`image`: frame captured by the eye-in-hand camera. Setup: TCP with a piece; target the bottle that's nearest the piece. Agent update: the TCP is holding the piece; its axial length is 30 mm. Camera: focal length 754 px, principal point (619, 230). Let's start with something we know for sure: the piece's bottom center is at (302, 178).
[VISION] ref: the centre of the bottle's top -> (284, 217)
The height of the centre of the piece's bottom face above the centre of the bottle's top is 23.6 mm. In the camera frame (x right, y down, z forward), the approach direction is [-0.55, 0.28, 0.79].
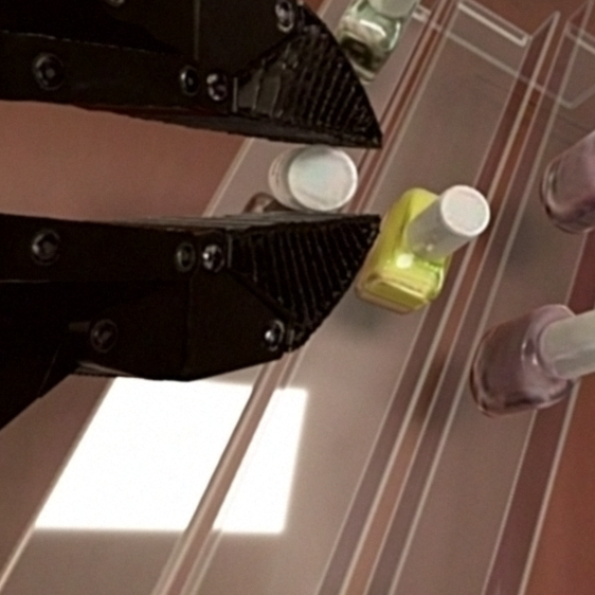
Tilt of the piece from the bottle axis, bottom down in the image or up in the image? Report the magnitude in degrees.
19.5° up
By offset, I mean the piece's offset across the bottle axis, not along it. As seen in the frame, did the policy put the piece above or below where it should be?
Above
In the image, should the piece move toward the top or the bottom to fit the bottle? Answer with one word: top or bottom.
bottom
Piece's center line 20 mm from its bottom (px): (315, 178)
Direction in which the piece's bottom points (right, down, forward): [-0.52, -0.06, 0.85]
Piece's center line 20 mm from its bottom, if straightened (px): (319, 151)
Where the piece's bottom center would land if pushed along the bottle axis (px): (284, 205)
